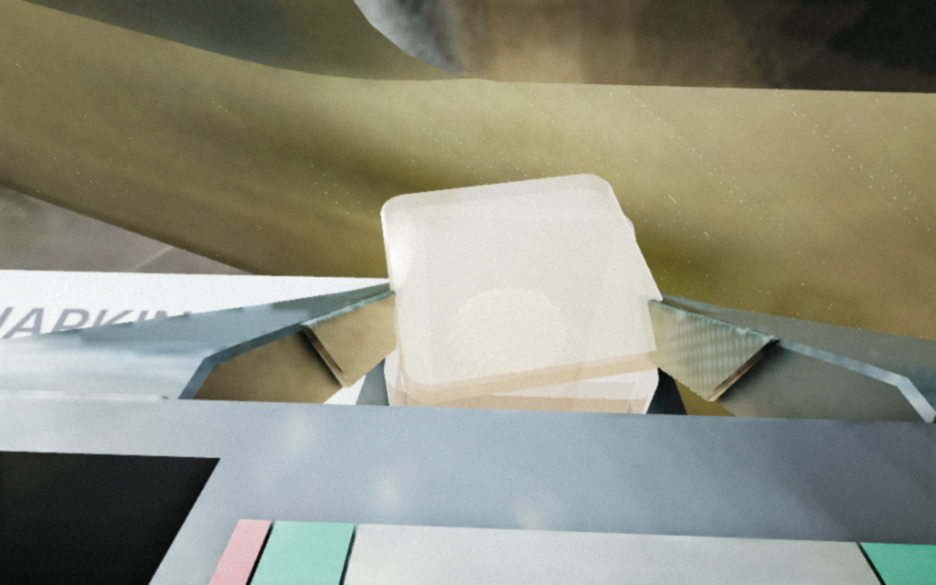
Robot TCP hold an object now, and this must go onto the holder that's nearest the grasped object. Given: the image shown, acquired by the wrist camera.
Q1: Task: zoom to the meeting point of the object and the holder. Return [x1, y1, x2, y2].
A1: [360, 50, 850, 540]
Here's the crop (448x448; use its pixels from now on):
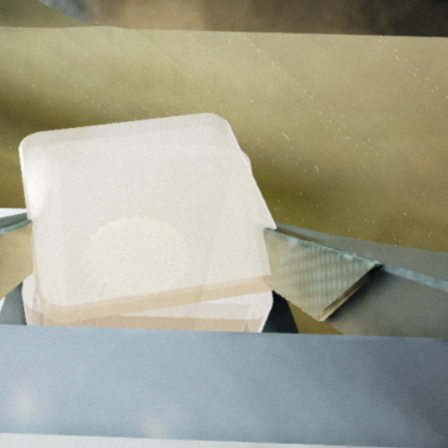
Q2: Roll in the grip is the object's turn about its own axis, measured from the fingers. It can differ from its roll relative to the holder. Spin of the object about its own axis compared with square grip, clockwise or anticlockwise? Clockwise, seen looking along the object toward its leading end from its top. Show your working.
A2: Across its leading end, its midline runs from [28, 226] to [253, 196]
Square in the fingers, that would run from [28, 207] to [259, 215]
So it's rolled about 12° anticlockwise
Answer: anticlockwise
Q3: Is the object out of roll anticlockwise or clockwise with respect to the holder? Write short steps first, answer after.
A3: Across its leading end, its midline runs from [28, 226] to [253, 196]
Matched to the holder, that would run from [28, 207] to [259, 215]
So it's rolled about 12° anticlockwise
Answer: anticlockwise
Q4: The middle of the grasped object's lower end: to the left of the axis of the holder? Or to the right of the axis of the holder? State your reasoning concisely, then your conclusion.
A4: Leading end at [143, 211], holder at [146, 219]
Gap along the axis ≈ 1.8 mm
Pushed straight on, it lands at [142, 217]
Its miss has a component of 3.9 px to the left
Scale that way ≈ 5.76 px/mm
Offset = 3.9 / 5.76 = 0.7 mm
Answer: left
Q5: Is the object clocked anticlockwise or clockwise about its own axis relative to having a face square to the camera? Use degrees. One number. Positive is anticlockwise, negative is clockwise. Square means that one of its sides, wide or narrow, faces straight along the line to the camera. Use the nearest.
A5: 17
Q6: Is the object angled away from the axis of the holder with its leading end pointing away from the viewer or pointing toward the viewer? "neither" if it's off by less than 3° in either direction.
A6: neither
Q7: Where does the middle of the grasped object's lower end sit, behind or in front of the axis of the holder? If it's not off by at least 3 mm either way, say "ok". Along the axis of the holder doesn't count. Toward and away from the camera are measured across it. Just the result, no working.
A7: ok
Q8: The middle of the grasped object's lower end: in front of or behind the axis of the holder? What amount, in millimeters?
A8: behind, 0.3 mm
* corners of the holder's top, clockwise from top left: [43, 139], [248, 146], [278, 321], [17, 312]
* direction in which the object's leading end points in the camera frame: [-0.01, 0.64, 0.77]
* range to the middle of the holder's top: 10.6 cm
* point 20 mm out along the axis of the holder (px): [155, 132]
